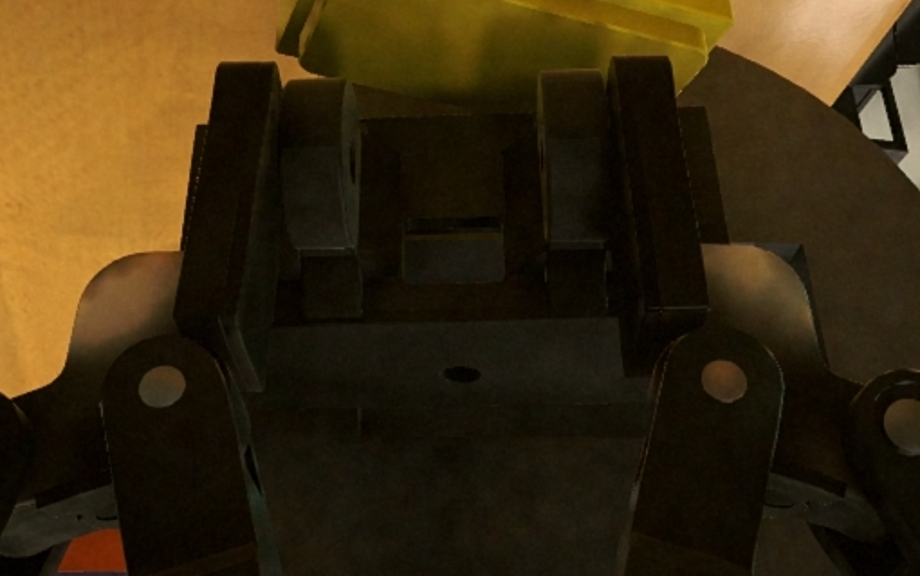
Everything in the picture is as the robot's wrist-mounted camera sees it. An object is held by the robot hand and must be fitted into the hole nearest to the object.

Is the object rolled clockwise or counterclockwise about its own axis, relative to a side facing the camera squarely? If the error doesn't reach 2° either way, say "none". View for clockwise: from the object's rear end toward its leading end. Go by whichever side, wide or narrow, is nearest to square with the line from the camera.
Clockwise
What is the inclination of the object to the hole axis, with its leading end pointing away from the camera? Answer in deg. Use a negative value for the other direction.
2
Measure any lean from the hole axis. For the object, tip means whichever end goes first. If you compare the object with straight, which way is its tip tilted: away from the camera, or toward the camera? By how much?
Away from the camera, 2 degrees
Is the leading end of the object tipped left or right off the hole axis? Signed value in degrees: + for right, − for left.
6
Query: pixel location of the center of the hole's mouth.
(595, 335)
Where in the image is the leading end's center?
(461, 310)
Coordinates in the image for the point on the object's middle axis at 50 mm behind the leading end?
(444, 134)
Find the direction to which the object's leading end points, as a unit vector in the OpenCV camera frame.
[0.03, 0.57, 0.82]
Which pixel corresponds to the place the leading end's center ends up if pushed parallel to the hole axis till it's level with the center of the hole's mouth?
(459, 320)
